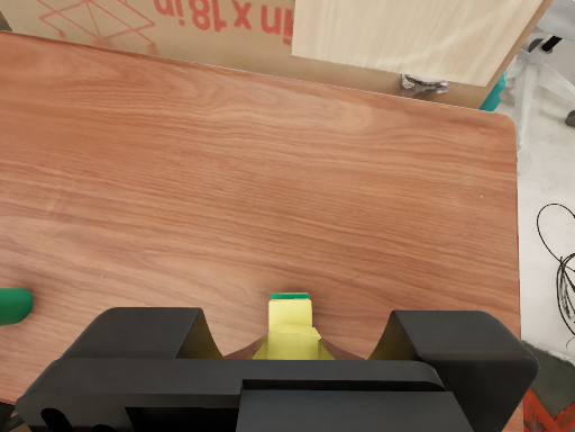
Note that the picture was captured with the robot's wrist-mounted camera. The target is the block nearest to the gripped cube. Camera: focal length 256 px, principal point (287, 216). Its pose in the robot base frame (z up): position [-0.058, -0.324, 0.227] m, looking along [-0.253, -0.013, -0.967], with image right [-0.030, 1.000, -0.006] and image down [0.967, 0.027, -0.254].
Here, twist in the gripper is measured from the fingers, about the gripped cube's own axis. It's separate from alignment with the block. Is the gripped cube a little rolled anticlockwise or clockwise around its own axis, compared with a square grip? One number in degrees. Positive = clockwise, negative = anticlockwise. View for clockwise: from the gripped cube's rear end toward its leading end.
5
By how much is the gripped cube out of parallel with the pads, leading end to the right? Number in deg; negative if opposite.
0
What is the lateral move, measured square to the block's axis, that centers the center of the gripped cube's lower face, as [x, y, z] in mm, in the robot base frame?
[0.1, 0.0, 0.0]
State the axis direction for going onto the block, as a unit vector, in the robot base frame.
[0.00, 0.00, -1.00]
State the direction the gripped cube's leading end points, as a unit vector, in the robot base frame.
[-0.01, 0.01, -1.00]
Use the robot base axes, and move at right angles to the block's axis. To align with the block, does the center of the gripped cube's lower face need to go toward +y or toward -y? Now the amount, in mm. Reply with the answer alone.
0 mm
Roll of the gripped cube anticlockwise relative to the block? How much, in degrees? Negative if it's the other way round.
-7
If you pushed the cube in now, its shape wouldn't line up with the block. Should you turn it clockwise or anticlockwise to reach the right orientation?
Turn it anticlockwise.
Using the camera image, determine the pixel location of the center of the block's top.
(291, 349)
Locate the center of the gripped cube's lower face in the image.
(291, 350)
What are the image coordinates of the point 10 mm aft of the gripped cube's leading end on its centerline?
(291, 354)
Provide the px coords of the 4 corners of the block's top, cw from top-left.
(268, 300), (311, 299), (315, 403), (268, 404)
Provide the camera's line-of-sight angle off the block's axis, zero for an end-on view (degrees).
13
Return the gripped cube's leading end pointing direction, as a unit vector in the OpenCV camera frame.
[0.01, 0.24, 0.97]
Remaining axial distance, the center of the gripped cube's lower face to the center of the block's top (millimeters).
Can't tell exactly when looking along the axis: roughly 0 to 10 mm. A look from the side would help.
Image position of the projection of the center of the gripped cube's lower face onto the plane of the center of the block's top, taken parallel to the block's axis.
(291, 349)
